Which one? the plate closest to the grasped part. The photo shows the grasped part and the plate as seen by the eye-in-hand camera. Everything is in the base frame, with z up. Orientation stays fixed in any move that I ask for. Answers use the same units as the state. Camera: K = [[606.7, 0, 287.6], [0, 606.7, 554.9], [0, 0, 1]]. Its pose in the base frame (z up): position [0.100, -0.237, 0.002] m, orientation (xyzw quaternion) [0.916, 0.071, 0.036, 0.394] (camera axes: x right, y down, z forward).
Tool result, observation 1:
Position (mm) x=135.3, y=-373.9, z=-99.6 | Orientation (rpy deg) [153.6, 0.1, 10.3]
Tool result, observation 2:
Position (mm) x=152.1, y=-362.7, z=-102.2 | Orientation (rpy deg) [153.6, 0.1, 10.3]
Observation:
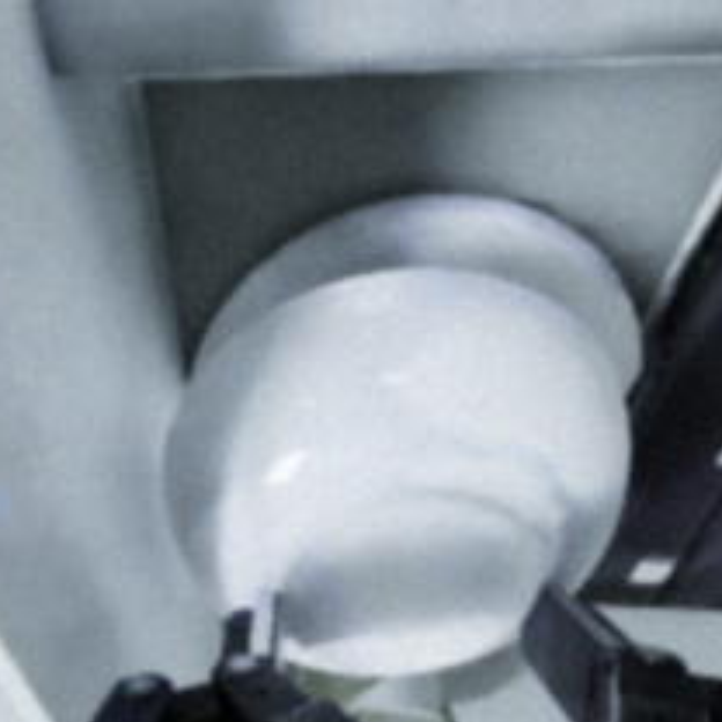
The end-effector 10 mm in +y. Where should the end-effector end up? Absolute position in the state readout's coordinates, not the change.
x=152.1, y=-352.7, z=-102.2
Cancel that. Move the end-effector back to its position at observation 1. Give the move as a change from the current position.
x=-16.8, y=-11.2, z=2.6
